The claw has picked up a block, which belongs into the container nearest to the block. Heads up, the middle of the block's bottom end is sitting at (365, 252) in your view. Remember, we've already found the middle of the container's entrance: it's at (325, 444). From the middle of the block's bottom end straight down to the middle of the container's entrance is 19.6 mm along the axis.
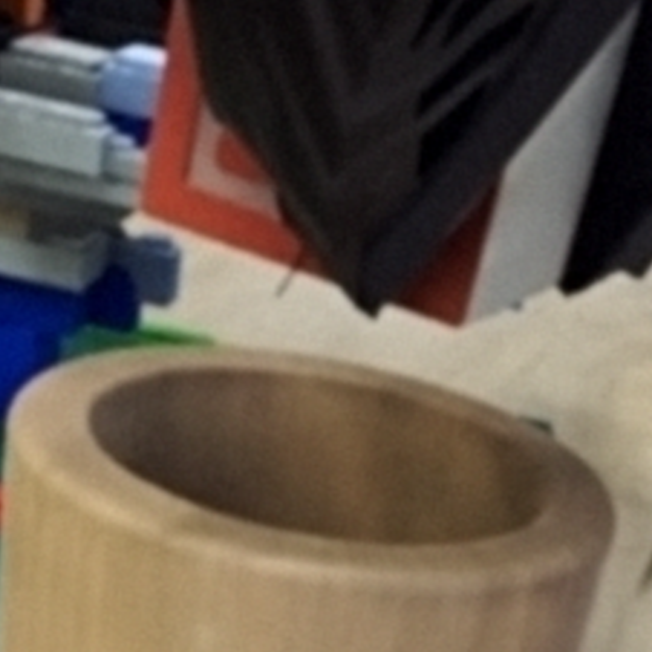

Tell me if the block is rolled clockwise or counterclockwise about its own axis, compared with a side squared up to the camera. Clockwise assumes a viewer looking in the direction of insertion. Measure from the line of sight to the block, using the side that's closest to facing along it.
Clockwise

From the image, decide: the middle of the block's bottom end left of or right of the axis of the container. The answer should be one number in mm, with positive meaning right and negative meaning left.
1

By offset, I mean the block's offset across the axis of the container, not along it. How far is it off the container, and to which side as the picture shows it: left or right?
1 mm to the right

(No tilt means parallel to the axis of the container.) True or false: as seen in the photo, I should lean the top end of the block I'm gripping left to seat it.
True

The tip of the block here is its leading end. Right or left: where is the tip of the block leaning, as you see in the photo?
left

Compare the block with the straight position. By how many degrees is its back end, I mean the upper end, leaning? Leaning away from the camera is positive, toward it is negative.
+2°

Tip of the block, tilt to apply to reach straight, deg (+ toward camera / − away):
-2°

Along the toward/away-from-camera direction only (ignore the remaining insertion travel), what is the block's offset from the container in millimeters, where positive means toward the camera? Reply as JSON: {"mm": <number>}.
{"mm": 4}

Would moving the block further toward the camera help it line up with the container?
No
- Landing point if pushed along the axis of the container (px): (331, 459)
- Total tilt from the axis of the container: 4°
